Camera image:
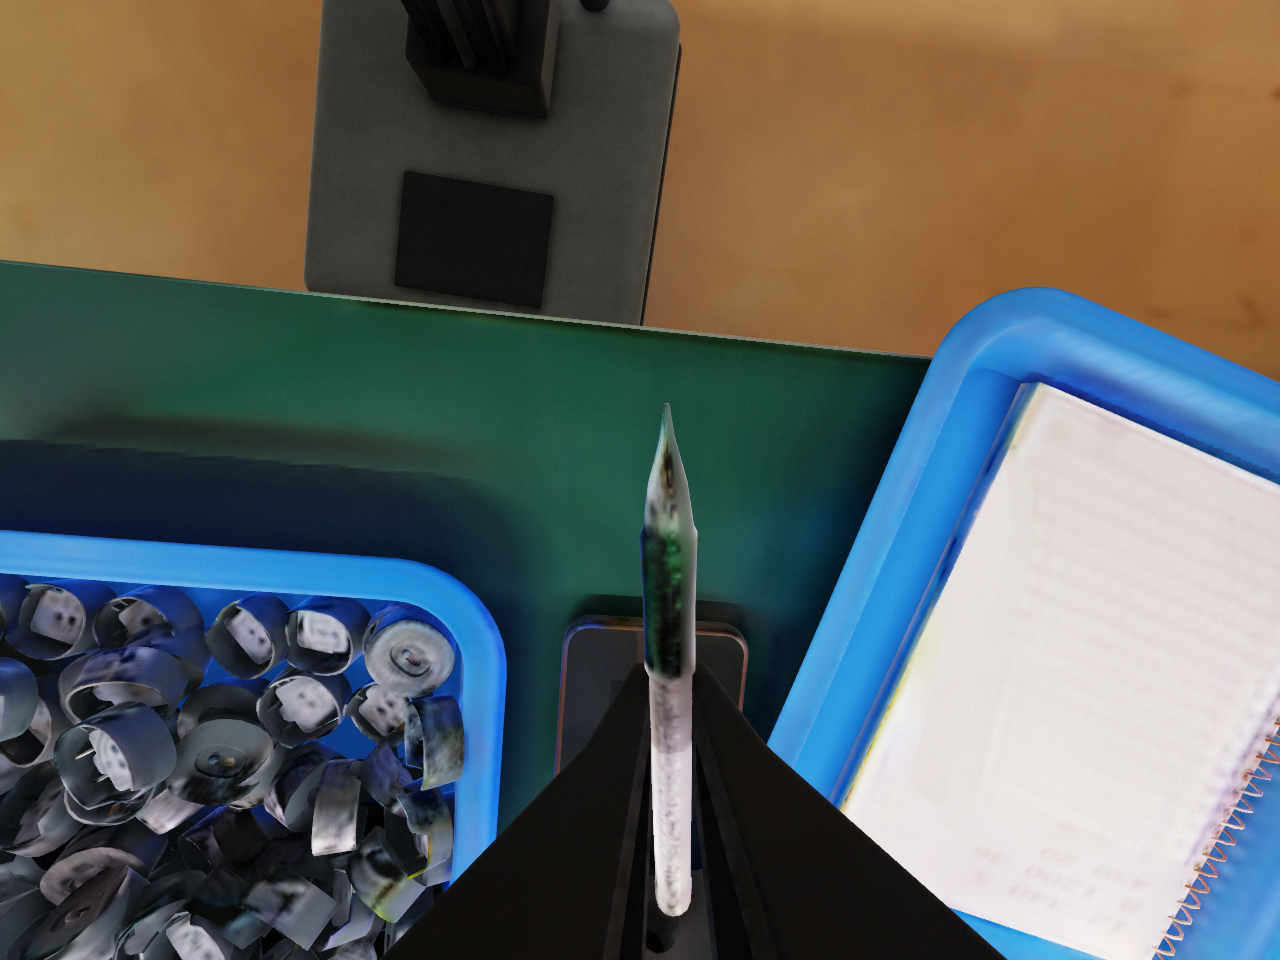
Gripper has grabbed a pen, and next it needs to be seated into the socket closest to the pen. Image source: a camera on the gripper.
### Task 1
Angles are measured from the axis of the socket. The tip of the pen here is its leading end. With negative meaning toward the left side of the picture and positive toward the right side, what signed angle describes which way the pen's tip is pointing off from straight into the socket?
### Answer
+7°
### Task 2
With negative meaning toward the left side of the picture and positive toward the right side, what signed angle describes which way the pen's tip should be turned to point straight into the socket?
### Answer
-7°
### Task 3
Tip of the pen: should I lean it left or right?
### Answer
Left.
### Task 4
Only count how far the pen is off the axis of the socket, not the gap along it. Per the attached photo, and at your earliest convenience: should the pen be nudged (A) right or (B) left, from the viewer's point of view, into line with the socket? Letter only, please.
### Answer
B
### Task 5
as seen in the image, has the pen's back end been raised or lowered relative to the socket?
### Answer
it's been raised.
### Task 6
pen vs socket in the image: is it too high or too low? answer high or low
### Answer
high
